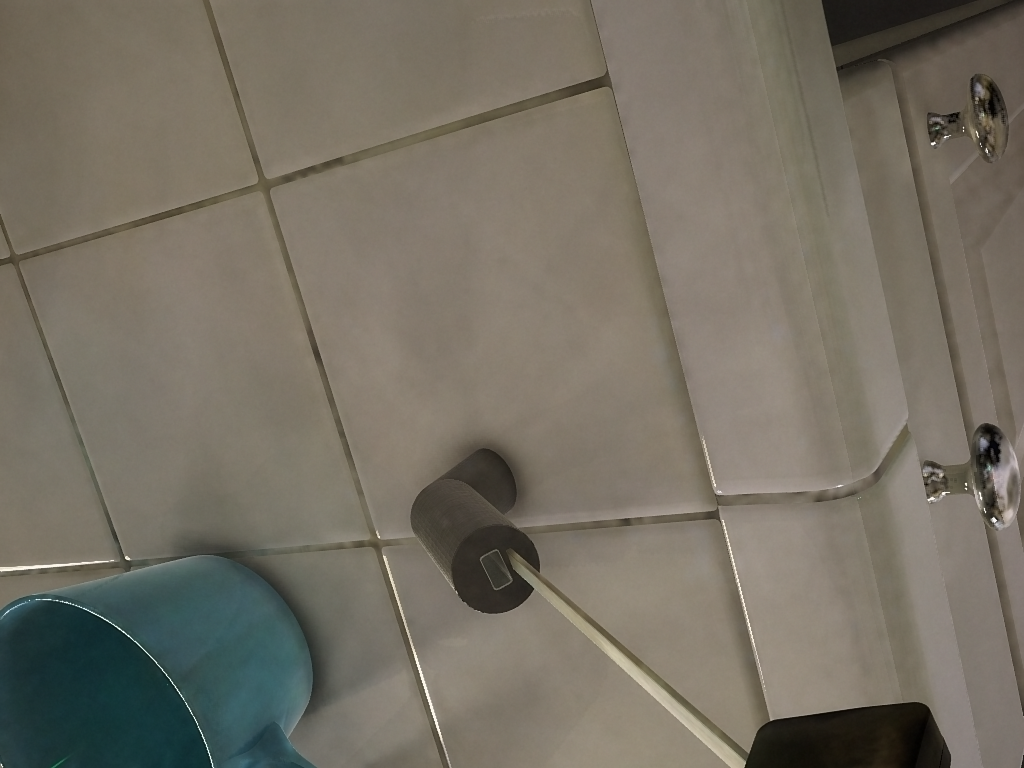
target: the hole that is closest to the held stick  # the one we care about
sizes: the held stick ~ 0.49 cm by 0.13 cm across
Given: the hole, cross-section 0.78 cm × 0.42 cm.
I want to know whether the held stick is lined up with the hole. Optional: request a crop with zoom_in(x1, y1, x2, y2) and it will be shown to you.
zoom_in(420, 480, 550, 610)
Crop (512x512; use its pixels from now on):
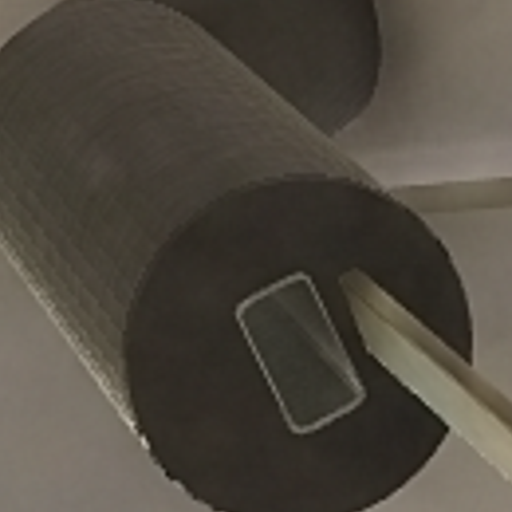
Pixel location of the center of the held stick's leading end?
[363, 310]
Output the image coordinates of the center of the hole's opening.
[300, 353]
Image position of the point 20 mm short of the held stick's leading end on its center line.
[475, 409]
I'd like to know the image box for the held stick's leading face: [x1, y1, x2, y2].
[337, 266, 389, 354]
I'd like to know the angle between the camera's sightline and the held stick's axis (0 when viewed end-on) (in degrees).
22°
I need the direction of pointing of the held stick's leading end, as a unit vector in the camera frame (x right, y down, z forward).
[-0.29, -0.12, 0.95]
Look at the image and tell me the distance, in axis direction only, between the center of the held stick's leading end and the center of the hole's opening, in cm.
0.17 cm
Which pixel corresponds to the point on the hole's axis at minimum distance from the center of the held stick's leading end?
[307, 361]
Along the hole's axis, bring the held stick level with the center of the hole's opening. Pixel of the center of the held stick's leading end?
[356, 303]
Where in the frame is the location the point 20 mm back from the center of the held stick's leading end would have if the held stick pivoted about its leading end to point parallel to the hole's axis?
[452, 398]
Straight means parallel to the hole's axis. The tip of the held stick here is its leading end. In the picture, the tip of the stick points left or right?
left
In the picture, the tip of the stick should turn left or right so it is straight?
right
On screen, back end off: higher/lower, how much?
Lower, 2°
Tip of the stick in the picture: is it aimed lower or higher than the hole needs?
higher
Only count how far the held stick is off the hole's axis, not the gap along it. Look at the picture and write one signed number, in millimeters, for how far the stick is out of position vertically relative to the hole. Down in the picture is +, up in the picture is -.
-2.7 mm
